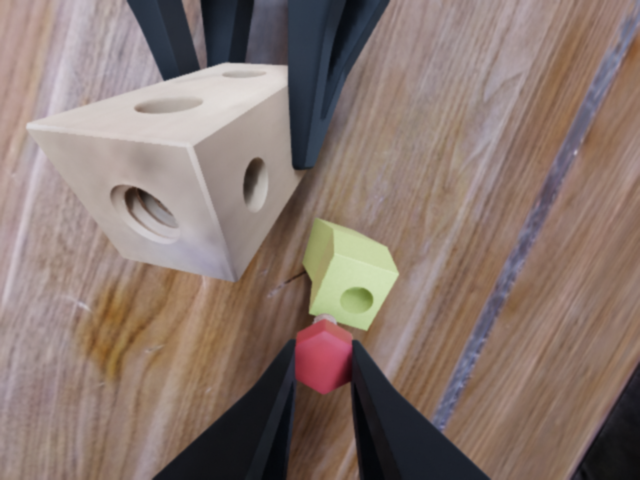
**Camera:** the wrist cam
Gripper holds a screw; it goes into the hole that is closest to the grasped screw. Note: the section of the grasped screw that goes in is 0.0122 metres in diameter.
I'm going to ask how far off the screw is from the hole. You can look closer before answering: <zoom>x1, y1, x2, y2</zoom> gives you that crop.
<zoom>250, 250, 410, 410</zoom>
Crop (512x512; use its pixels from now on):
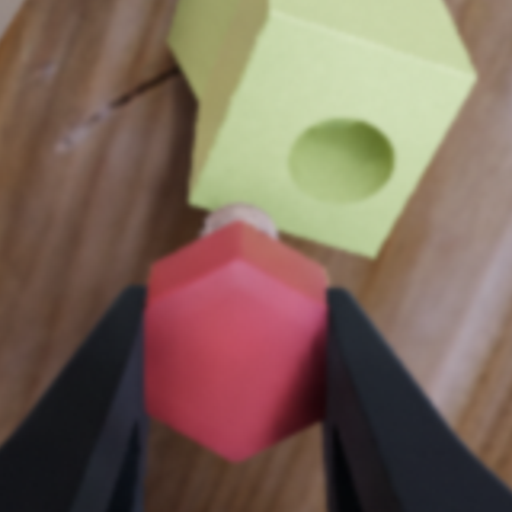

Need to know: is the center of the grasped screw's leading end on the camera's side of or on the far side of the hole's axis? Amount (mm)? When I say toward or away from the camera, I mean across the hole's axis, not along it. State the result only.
10 mm to the far side

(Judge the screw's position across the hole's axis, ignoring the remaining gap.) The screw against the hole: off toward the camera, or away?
away

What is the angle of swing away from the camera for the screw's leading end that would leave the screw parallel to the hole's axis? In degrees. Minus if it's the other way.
-18

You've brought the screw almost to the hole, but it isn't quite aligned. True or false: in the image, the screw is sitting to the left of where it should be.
True

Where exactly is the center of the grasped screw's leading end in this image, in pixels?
(239, 237)

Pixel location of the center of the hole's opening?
(341, 162)

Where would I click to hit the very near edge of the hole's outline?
(340, 118)

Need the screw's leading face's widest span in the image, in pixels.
78

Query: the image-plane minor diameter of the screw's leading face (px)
73

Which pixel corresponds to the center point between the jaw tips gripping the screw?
(235, 324)

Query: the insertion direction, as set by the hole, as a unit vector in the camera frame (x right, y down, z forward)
[0.04, -0.42, 0.91]

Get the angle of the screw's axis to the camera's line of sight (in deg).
25

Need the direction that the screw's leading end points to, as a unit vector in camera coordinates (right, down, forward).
[0.03, -0.12, 0.99]

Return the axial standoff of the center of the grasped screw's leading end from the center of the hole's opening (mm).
5

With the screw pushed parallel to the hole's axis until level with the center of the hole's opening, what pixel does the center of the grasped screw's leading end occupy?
(239, 216)

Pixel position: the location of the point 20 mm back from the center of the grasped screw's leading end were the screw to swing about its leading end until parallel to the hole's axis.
(236, 343)

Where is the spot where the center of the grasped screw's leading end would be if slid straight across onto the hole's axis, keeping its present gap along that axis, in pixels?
(344, 181)
